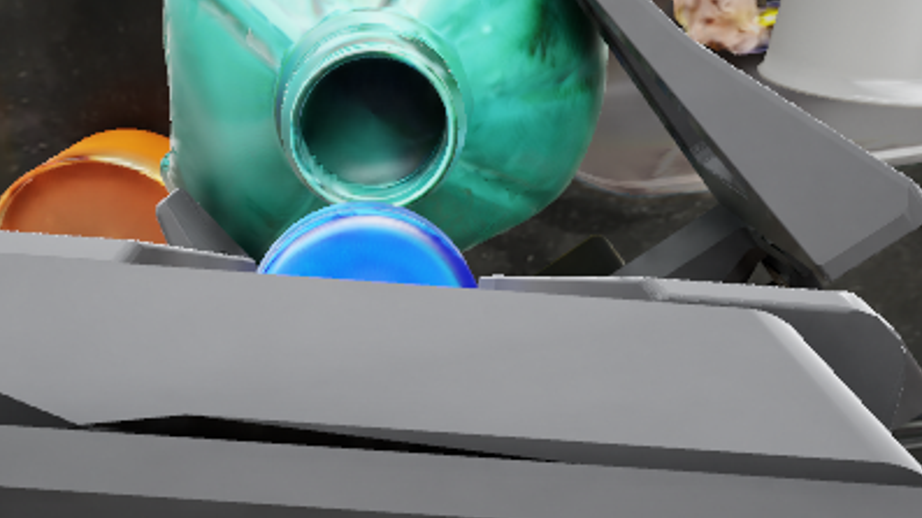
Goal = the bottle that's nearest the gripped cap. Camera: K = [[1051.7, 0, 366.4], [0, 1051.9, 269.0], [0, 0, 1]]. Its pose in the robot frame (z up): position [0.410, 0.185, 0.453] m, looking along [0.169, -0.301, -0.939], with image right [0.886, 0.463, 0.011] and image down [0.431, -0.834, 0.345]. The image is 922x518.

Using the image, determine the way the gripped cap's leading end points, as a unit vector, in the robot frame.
[0.12, -0.27, -0.96]
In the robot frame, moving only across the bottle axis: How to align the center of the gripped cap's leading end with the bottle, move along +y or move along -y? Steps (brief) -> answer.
Move right ≈ 2.8 mm, along [0.87, 0.50, 0.00]
Move to the far side ≈ -24.4 mm, along [0.50, -0.87, 0.00]
y: 2.8 × 0.5 + -24.4 × -0.87 = 22.6 mm
Answer: +y
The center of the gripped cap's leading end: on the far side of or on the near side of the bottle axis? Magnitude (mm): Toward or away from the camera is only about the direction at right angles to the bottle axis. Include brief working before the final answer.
Leading end at (363,315), bottle at (374,133)
Gap along the axis ≈ 16.5 mm
Pushed straight on, it lands at (362,277)
Its miss has a component of 143.2 px to the far side
Scale that way ≈ 5.86 px/mm
Offset = 143.2 / 5.86 = 24.4 mm
Answer: far side, 24.4 mm
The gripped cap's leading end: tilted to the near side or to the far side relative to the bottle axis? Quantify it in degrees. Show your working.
If it were straight, the gripped cap would be seen about 23° from end-on
It's seen about 6° from end-on
Its back end leans 23 - 6 = 17° to the near side, so its leading end points to the far side
Answer: far side, 17°
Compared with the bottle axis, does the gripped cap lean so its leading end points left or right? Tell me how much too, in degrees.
left, 2°
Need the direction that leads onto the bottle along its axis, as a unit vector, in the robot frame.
[0.00, 0.00, -1.00]
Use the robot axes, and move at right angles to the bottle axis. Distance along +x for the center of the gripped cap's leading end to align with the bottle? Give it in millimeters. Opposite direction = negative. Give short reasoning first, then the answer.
Move right ≈ 2.8 mm, along [0.87, 0.50, 0.00]
Move to the far side ≈ -24.4 mm, along [0.50, -0.87, 0.00]
x: 2.8 × 0.87 + -24.4 × 0.5 = -9.8 mm
Answer: -9.8
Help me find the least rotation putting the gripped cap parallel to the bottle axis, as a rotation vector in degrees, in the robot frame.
[16, 7, 0]
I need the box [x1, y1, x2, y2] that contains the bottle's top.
[288, 47, 459, 215]
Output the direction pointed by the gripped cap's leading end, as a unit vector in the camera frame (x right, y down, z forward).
[-0.03, -0.05, 1.00]
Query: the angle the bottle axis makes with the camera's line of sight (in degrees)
13°
